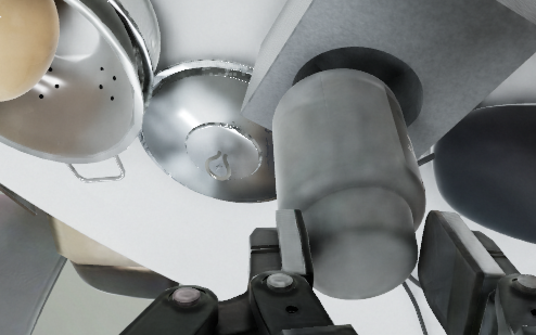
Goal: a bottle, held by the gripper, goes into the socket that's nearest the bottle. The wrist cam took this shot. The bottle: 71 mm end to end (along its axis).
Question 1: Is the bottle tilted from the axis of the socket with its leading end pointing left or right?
left

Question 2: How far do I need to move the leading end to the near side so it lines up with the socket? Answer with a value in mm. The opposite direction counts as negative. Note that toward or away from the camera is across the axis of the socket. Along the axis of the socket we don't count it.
5.8

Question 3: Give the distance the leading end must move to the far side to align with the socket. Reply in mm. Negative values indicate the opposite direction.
-5.8

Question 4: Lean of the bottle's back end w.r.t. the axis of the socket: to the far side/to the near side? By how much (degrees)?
near side, 12°

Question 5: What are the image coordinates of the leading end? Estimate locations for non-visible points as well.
(335, 120)

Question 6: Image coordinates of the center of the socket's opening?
(355, 99)

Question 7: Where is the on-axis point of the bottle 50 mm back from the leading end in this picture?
(352, 212)

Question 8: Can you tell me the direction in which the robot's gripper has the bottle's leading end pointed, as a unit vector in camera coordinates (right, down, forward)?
[0.00, -0.69, 0.73]

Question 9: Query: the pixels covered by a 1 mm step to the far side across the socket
2.3

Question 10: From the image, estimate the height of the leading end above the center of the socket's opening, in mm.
5.8 mm

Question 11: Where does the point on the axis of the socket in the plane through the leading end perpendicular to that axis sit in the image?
(353, 110)

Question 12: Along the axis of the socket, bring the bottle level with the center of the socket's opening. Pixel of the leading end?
(337, 109)
